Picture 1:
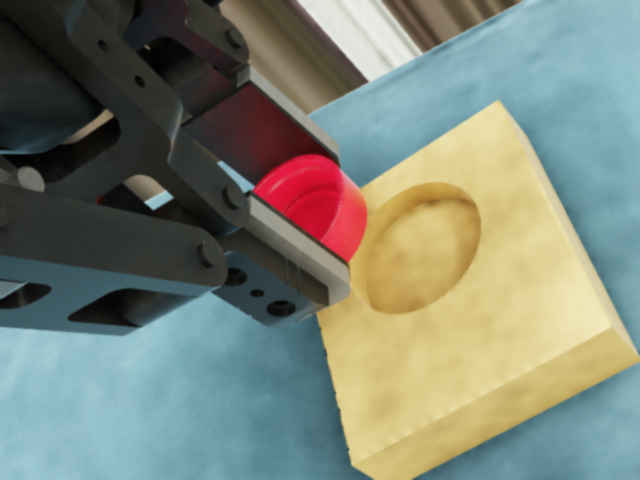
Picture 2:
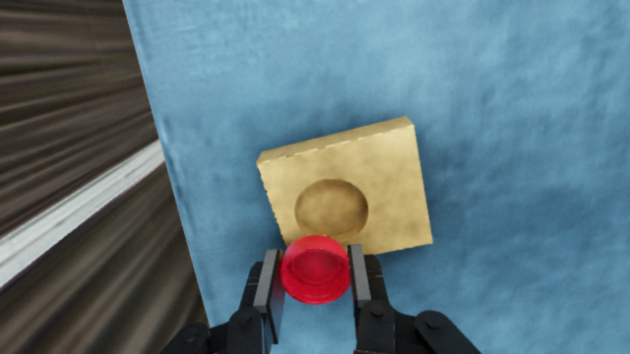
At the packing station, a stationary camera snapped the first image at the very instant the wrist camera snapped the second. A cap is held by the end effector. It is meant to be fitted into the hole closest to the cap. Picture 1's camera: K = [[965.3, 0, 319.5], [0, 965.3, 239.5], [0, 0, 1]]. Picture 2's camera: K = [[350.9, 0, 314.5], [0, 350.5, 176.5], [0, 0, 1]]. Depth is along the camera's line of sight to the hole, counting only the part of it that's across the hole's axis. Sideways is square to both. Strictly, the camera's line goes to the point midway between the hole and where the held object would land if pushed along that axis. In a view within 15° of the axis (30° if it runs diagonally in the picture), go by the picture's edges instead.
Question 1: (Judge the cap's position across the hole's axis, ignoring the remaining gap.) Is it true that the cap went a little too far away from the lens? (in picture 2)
Yes

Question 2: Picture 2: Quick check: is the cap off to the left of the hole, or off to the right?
It's off to the left.

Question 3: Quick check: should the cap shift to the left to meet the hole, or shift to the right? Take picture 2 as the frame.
It should shift to the right.

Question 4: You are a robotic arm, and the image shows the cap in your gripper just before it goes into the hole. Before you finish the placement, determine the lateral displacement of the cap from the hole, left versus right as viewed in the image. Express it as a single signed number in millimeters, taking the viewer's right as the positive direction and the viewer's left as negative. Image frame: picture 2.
-7.2 mm
